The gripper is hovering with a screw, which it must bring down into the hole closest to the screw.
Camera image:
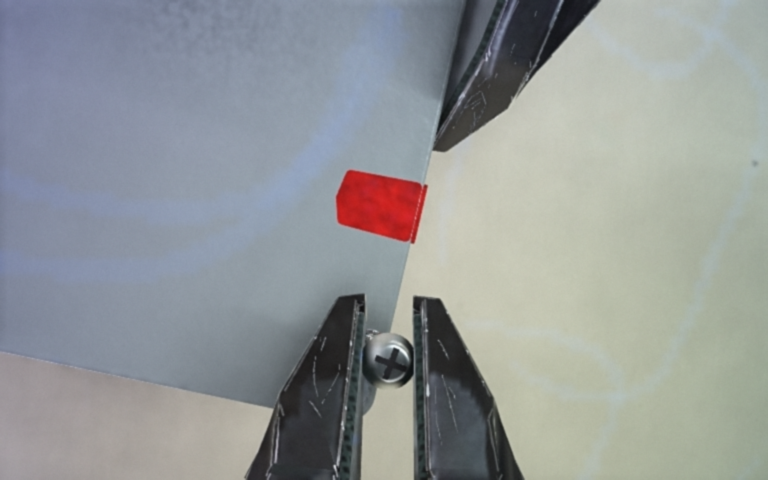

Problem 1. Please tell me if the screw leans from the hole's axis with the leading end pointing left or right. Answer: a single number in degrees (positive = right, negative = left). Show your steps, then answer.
Leading end at x=368, y=342
20 mm back along its center line: x=386, y=359
If it were straight, that would be at x=385, y=360
The difference has a component of 1.1 px right
At about 7.61 px/mm, that's 1.1 / 7.61 = 0.1 mm
Its tail end leans asin(0.1 / 20) = 0° that way
Answer: 0

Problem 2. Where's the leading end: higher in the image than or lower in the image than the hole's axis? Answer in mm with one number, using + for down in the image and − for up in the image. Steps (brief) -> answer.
Leading end at x=368, y=342, hole at x=342, y=389
Gap along the axis ≈ 1.5 mm
Pushed straight in, it lands at x=367, y=340
Its miss has a component of 47.8 px up in the image
Scale that way ≈ 6.44 px/mm
Offset = 47.8 / 6.44 = 7.4 mm
Answer: -7.4

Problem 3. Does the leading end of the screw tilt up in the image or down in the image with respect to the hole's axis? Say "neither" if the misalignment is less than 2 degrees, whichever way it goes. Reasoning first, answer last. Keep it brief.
Leading end at x=368, y=342
20 mm back along its center line: x=386, y=359
If it were straight, that would be at x=385, y=360
The difference has a component of 0.8 px up in the image
At about 7.67 px/mm, that's 0.8 / 7.67 = 0.1 mm
Its tail end leans asin(0.1 / 20) = 0° that way
Answer: neither
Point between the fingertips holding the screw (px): x=389, y=301
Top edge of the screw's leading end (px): x=368, y=328
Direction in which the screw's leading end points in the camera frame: [-0.13, 0.01, 0.99]
